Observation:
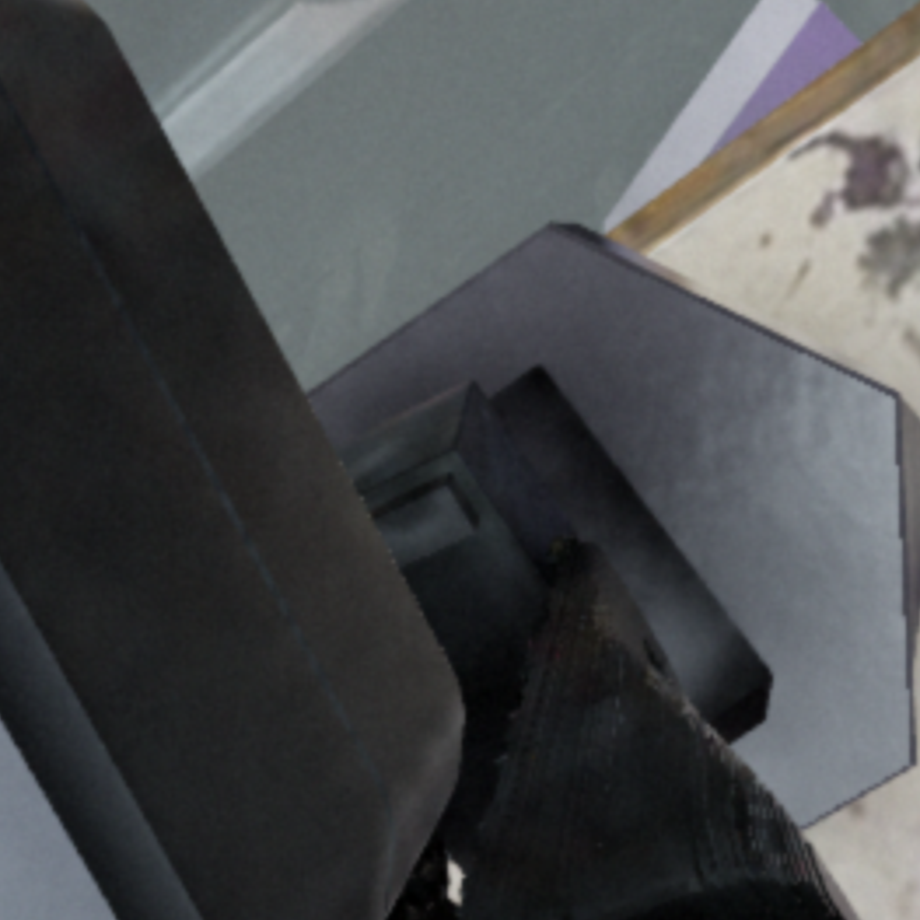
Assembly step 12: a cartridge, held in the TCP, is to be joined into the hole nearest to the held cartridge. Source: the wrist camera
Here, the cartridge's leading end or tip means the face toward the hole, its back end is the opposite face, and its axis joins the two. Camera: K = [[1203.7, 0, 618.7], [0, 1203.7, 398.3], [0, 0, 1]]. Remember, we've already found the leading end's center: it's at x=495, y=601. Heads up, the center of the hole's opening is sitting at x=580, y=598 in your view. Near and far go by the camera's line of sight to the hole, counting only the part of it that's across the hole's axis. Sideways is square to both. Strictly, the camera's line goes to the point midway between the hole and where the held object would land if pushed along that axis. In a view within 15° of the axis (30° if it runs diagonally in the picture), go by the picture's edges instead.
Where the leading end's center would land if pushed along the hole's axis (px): x=508, y=583
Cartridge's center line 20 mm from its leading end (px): x=480, y=697

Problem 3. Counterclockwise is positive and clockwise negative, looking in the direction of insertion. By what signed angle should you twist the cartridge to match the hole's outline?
+8°

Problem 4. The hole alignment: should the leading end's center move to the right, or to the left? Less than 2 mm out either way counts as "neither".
Right

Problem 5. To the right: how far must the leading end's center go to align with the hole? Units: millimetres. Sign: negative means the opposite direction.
9.4
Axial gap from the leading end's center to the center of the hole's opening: 8.4 mm
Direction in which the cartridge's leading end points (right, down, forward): [-0.01, -0.39, 0.92]

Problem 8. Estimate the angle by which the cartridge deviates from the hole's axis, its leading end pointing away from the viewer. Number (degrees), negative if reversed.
-10

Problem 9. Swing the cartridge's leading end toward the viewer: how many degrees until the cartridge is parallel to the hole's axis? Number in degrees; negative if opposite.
-10
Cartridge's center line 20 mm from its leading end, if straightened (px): x=459, y=655

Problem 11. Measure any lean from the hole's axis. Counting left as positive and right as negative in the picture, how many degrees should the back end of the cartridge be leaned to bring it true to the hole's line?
13°
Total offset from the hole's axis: 10.0 mm
